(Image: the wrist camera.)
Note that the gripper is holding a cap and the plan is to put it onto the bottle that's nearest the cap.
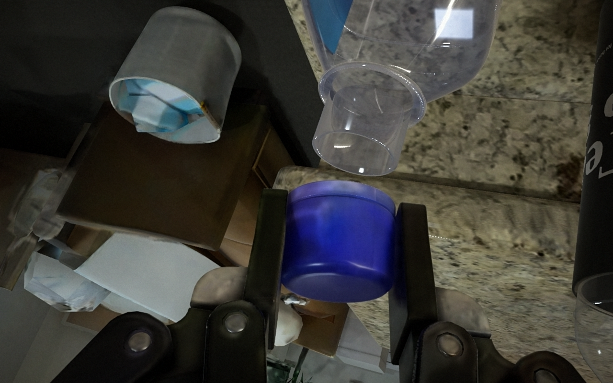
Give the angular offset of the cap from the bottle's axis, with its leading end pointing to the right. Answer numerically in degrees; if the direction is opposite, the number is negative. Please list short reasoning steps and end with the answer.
Leading end at x=339, y=207
20 mm back along its center line: x=335, y=275
If it were straight, that would be at x=319, y=274
The difference has a component of 16.0 px to the right
At about 3.85 px/mm, that's 16.0 / 3.85 = 4.2 mm
Its rear end leans asin(4.2 / 20) = 12° that way, so its leading end points to the left
Final answer: -12
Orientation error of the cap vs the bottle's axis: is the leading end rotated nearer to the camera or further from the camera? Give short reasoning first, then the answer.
Leading end at x=339, y=207
20 mm back along its center line: x=335, y=275
If it were straight, that would be at x=319, y=274
The difference has a component of 1.8 px nearer to the camera
At about 0.98 px/mm, that's 1.8 / 0.98 = 1.8 mm
Its rear end leans asin(1.8 / 20) = 5° that way, so its leading end points further from the camera
Final answer: Further
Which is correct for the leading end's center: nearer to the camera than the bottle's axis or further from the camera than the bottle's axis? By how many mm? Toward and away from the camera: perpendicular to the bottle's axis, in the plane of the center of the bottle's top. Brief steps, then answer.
Leading end at x=339, y=207, bottle at x=354, y=154
Gap along the axis ≈ 16.2 mm
Pushed straight on, it lands at x=354, y=157
Its miss has a component of 2.9 px further from the camera
Scale that way ≈ 1.64 px/mm
Offset = 2.9 / 1.64 = 1.8 mm
Final answer: Further, 1.8 mm
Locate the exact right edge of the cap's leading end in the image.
x=394, y=213
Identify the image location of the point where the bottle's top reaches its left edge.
x=312, y=141
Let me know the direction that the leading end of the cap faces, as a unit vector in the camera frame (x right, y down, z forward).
[0.08, -0.88, 0.47]
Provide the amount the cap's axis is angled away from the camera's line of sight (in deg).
63°
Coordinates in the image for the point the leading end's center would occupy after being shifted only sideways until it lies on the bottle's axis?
x=339, y=204
